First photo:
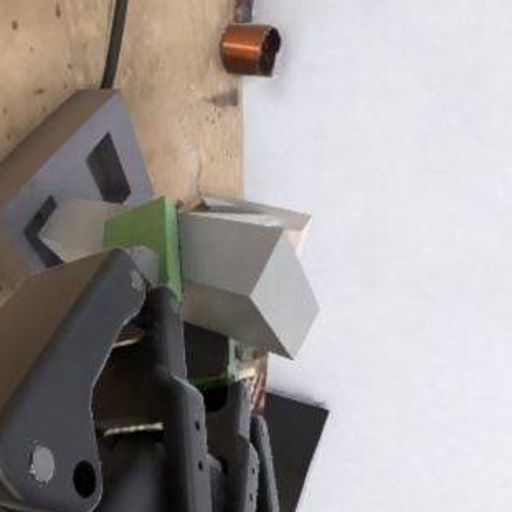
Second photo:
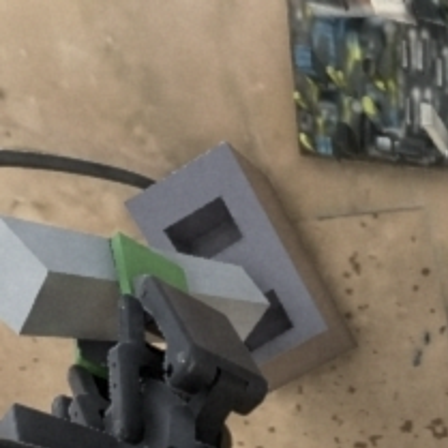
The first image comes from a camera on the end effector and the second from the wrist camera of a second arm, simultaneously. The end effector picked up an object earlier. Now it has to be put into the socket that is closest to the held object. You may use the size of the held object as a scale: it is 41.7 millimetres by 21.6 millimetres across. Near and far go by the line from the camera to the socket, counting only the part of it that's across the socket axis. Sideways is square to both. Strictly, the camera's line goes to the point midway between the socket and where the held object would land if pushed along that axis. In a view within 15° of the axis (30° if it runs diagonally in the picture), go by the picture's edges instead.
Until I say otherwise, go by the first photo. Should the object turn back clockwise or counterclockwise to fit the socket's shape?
clockwise
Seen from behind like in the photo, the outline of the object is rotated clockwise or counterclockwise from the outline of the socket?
counterclockwise
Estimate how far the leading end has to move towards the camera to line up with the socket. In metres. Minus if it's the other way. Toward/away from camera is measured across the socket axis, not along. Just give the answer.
0.0029
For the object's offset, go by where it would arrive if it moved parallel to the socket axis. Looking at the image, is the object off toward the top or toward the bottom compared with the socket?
It's off toward the top of the image.
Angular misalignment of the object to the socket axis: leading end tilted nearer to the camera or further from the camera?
Further
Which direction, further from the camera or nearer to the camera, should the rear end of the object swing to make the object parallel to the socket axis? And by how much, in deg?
16.6 degrees further
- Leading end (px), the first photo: (77, 244)
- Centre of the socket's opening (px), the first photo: (55, 244)
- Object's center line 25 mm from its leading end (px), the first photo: (110, 253)
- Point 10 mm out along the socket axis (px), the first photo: (71, 248)
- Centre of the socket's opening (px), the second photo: (256, 324)
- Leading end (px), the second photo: (239, 309)
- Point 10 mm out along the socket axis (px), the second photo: (243, 317)
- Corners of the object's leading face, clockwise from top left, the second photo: (241, 266), (272, 305), (237, 348), (207, 313)
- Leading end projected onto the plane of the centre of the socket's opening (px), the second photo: (254, 317)
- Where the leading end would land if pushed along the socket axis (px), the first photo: (60, 240)
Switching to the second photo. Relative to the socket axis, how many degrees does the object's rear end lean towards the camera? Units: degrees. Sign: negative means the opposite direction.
-0.8
